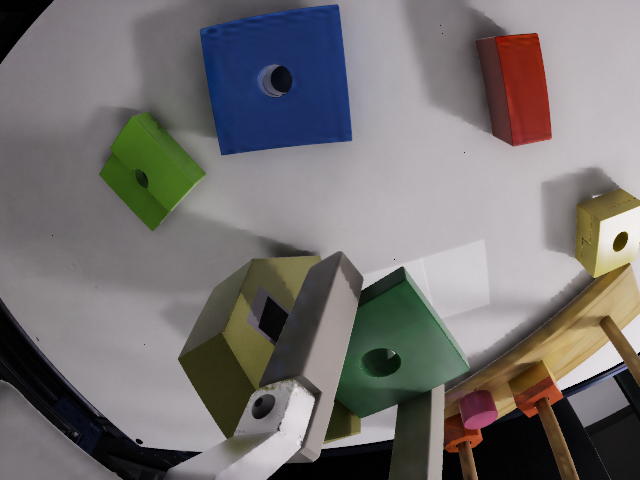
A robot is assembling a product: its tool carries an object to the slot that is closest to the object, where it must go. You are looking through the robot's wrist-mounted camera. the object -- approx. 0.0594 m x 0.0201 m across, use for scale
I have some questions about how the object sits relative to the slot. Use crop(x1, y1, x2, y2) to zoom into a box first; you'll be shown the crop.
crop(190, 140, 530, 480)
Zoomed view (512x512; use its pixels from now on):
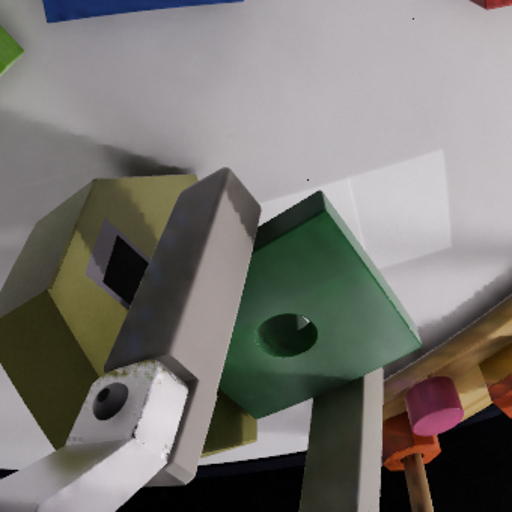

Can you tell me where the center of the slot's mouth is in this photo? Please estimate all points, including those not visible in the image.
[177, 315]

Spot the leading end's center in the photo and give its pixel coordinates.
[204, 350]

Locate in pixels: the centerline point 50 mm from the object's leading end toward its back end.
[344, 281]

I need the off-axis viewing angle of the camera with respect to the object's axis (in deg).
60 degrees

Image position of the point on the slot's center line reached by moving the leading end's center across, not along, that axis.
[182, 313]

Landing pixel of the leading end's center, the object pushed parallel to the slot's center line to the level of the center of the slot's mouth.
[199, 352]

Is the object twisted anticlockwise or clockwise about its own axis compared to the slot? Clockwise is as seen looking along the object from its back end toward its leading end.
clockwise

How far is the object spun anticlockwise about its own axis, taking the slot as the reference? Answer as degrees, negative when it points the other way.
-5

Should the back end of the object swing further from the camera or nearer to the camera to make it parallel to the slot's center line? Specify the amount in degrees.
nearer, 1 degree

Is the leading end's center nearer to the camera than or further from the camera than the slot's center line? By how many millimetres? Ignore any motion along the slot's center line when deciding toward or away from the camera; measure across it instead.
further, 2.1 mm

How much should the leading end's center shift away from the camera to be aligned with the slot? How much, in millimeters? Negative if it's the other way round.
-2.1
